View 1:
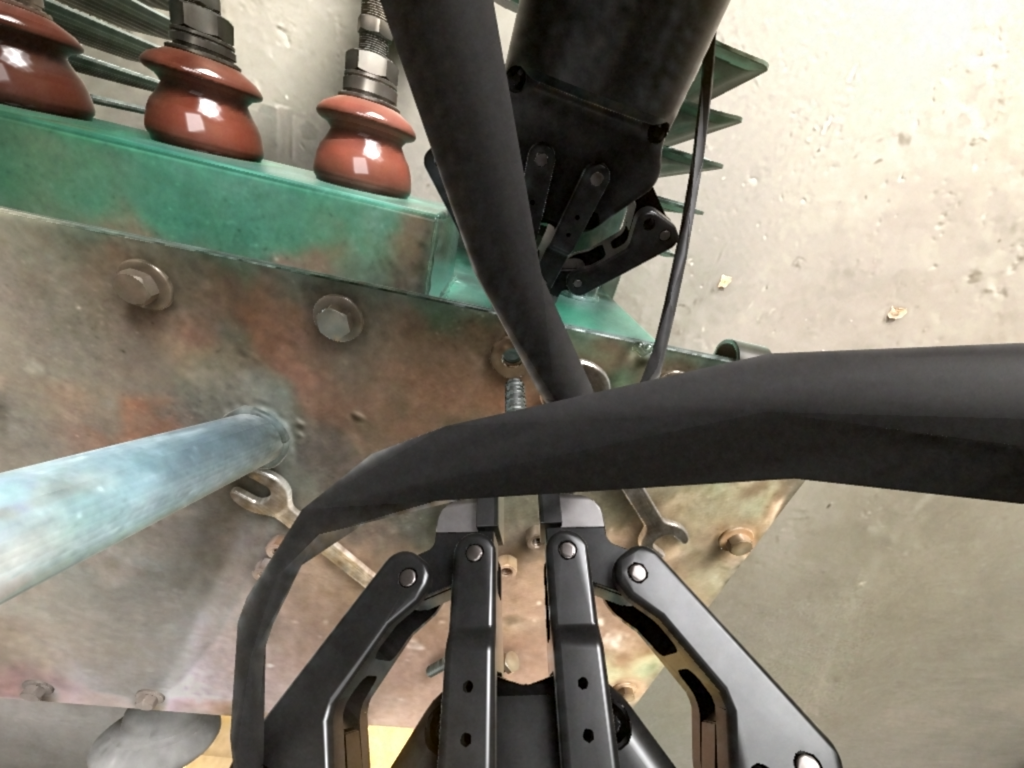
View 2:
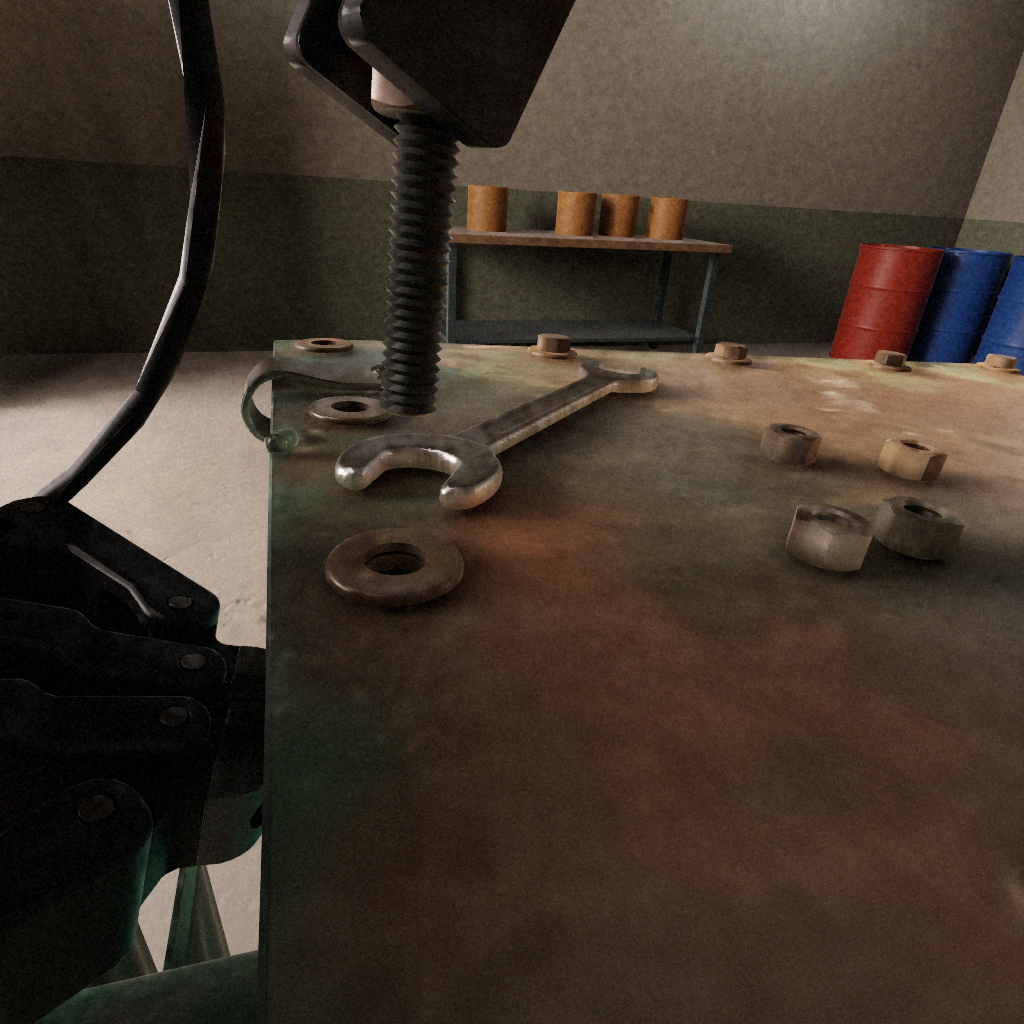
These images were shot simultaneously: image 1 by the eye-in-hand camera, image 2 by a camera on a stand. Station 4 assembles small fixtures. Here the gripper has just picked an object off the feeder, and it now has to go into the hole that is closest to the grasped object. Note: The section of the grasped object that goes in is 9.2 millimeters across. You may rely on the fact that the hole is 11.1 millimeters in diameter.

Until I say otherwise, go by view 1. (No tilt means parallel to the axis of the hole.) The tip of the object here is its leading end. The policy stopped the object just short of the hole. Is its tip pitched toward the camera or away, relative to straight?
Its tip is pitched toward the camera.

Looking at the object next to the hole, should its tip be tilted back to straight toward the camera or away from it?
Its tip should be tilted back away from the camera.

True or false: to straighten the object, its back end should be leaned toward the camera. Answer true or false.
true

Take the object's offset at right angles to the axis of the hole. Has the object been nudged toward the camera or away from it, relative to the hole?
Away from it

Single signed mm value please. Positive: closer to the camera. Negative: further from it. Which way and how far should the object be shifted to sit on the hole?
2
